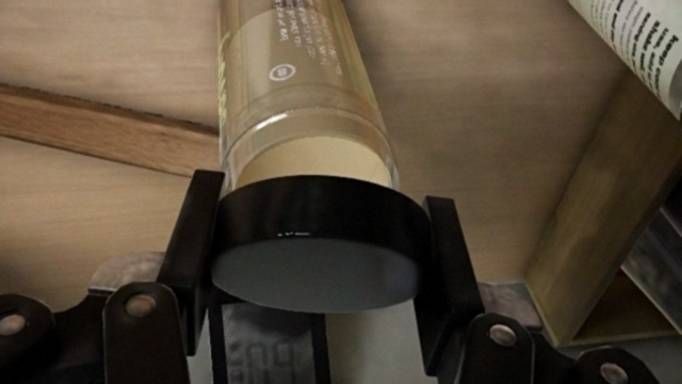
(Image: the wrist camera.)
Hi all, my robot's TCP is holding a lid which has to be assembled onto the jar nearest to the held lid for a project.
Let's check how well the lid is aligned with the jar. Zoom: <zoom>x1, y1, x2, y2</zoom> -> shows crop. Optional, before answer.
<zoom>160, 0, 540, 380</zoom>
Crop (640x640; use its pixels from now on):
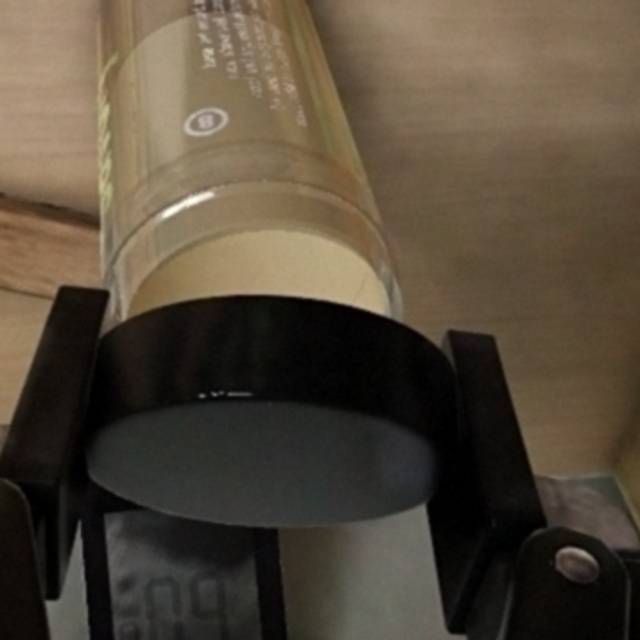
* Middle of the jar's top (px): (258, 336)
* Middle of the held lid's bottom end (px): (272, 384)
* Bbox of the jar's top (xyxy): [109, 219, 404, 431]
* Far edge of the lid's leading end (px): (293, 450)
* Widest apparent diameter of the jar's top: 298 px
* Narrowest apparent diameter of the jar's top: 210 px
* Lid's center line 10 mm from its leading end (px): (268, 452)
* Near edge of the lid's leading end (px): (242, 293)
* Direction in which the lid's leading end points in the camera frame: [0.03, -0.88, 0.47]
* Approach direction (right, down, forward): [-0.16, -0.69, 0.70]
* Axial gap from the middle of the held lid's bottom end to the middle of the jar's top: 0.0150 m
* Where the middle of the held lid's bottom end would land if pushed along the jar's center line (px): (258, 310)
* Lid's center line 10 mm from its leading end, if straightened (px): (282, 440)
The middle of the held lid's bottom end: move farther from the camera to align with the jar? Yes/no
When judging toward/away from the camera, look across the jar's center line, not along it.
Yes
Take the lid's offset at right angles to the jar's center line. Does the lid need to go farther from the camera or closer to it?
Farther from the camera, by 5.4 mm.
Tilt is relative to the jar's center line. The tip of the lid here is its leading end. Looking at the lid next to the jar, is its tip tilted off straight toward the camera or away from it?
Its tip is tilted off toward the camera.
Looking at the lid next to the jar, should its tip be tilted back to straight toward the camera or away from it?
Its tip should be tilted back away from the camera.
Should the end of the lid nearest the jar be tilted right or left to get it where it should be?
left
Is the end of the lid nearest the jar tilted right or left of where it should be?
right
